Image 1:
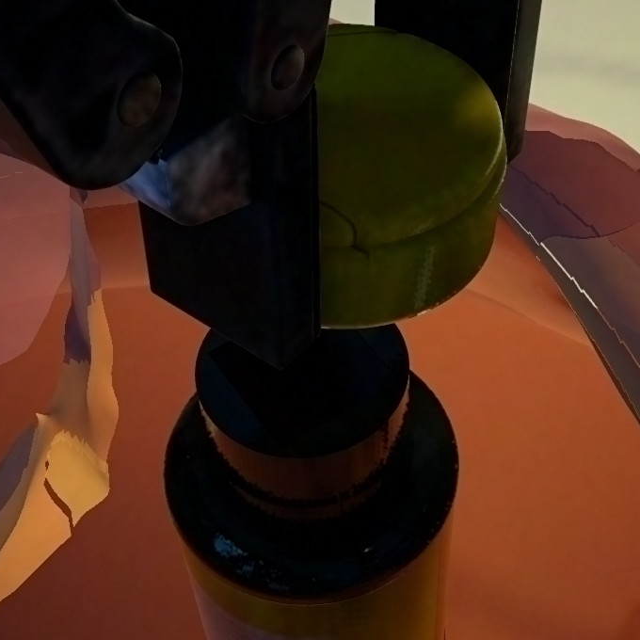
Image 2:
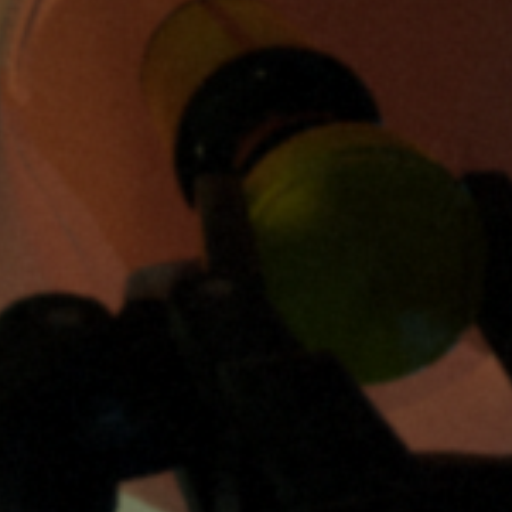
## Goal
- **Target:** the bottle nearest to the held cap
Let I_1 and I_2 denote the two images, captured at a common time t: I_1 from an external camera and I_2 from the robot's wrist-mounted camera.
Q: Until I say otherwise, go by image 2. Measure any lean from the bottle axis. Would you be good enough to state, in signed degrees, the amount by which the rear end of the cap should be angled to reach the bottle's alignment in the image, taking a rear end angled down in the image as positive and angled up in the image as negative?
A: -2.3°
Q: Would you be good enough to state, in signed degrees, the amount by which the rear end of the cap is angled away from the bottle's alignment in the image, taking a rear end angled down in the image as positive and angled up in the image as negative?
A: +2.3°
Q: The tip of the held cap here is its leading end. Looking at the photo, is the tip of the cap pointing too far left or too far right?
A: It's pointing too far right.
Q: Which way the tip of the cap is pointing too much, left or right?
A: It points too much to the right.
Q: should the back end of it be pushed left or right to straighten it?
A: right
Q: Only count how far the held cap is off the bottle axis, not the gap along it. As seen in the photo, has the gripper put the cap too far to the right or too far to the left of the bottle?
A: It has put it too far to the left.
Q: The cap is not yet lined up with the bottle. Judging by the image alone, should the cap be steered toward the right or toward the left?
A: Toward the right
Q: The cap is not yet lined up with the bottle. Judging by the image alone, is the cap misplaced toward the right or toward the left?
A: Toward the left
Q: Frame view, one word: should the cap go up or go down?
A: down
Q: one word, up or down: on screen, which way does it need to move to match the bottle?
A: down
